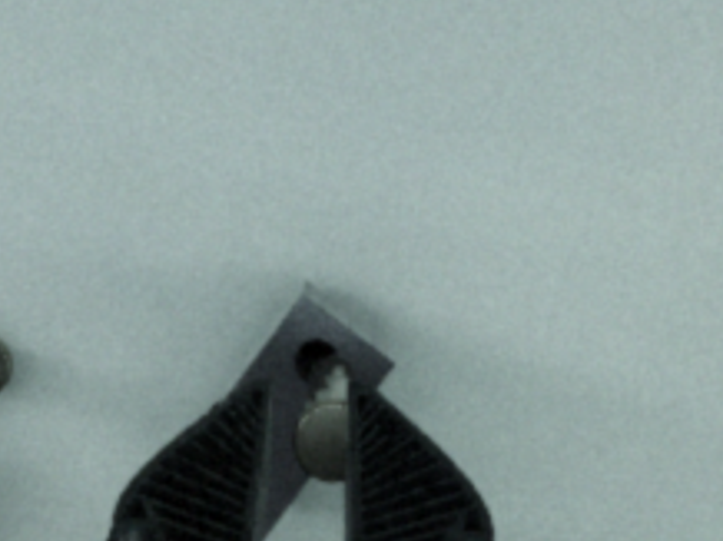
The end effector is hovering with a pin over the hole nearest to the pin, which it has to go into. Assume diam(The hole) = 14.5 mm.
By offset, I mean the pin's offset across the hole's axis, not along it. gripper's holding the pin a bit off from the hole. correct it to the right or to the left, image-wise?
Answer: to the left

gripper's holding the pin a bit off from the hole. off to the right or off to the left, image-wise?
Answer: to the right

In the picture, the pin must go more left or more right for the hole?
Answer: More left

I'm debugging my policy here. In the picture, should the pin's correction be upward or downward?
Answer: Upward

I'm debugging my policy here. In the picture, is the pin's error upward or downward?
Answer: Downward

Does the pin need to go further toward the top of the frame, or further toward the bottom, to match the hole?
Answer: Further toward the top
